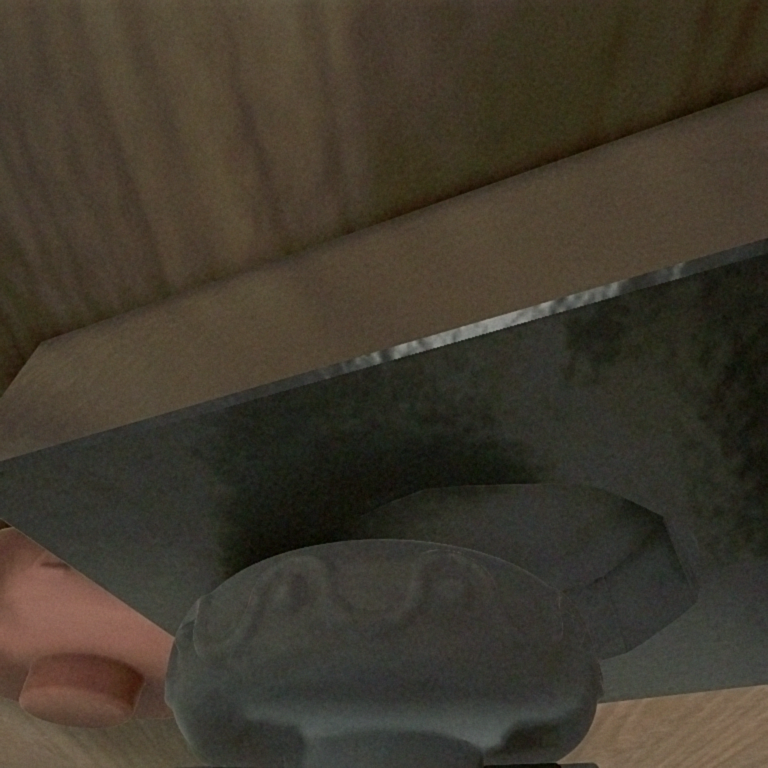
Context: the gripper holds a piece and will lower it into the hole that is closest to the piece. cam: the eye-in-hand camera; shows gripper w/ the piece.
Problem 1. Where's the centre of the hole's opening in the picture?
[488, 605]
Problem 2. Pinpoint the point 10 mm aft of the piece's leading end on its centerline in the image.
[384, 694]
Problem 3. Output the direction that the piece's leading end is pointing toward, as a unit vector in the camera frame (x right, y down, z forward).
[0.00, -0.68, 0.73]
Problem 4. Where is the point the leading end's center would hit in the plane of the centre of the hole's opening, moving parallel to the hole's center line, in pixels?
[384, 603]
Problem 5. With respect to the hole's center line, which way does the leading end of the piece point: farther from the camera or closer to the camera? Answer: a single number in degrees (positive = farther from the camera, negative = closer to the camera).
0
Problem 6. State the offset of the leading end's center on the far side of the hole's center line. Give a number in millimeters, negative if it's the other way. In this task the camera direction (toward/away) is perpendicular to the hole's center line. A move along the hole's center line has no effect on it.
-2
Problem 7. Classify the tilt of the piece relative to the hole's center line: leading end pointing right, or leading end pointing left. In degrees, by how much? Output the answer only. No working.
0 degrees
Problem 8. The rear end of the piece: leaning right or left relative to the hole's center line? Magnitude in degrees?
0 degrees
